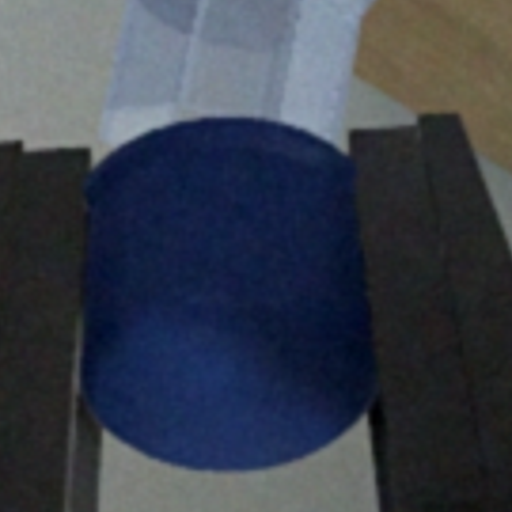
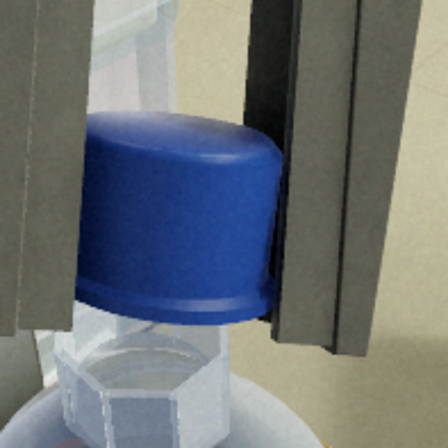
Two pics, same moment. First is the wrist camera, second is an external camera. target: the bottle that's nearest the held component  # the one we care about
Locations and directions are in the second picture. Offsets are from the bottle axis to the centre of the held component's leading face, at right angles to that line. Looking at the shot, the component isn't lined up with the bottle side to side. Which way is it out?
Right

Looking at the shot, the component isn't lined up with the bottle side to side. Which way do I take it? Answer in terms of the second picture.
Left

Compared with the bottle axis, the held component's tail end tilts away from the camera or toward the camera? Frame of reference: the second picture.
away

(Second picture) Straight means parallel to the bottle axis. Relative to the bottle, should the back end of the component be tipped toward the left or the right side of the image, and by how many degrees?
Toward the left side, 10 degrees

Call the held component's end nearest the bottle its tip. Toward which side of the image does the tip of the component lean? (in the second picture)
Left
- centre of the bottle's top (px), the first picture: (213, 148)
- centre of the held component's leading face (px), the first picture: (223, 228)
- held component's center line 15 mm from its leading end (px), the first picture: (227, 333)
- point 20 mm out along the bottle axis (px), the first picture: (178, 320)
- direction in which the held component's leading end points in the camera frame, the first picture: [0.01, -0.73, 0.68]
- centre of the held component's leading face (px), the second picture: (156, 279)
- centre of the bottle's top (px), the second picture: (140, 325)
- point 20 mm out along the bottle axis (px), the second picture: (132, 233)
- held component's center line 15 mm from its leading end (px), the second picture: (166, 182)
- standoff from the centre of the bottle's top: 9.1 mm
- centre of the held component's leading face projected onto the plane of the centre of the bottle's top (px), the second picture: (158, 319)
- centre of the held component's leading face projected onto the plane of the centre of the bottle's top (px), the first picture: (239, 150)

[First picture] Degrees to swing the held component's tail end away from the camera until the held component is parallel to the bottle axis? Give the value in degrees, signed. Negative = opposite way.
29

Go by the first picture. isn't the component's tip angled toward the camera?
no

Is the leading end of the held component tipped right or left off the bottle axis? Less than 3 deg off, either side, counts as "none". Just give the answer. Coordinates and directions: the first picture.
left

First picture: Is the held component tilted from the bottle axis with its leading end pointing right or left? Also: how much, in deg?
left, 10 deg
